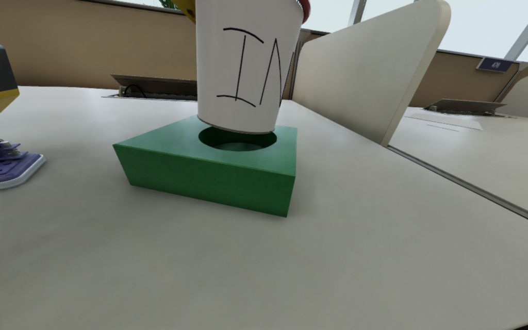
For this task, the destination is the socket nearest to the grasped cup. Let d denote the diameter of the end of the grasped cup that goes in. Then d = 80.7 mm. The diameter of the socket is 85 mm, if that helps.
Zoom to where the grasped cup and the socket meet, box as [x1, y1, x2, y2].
[160, 0, 410, 250]
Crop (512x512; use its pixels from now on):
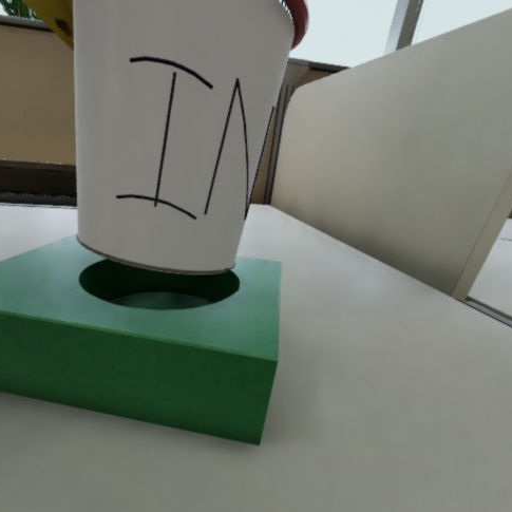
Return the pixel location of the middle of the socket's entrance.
[162, 275]
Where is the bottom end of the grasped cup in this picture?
[159, 250]
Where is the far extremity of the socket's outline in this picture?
[162, 253]
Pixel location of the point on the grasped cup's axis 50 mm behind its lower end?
[173, 140]
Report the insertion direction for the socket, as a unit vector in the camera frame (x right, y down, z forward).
[-0.08, 0.86, 0.51]
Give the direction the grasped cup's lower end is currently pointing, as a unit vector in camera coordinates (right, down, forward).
[-0.20, 0.87, 0.45]
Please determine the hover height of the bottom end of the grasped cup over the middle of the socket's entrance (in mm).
14 mm
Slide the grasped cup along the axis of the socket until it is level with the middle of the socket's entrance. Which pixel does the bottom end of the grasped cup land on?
[160, 275]
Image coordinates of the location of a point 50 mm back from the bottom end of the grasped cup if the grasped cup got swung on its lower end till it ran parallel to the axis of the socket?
[158, 137]
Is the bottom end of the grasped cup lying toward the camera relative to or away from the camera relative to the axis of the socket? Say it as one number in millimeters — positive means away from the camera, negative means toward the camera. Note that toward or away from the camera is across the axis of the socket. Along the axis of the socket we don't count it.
0
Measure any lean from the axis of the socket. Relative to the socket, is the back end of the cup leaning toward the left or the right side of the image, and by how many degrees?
Toward the right side, 8 degrees
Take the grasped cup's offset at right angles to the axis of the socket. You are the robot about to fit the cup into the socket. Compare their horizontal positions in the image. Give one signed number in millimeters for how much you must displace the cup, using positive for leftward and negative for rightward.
-1 mm
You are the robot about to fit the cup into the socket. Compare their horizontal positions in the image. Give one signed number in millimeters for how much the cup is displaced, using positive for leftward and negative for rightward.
+1 mm
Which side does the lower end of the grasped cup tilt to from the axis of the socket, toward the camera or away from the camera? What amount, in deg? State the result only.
Toward, 2°
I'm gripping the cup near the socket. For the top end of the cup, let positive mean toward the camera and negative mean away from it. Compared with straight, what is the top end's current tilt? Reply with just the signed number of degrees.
-2
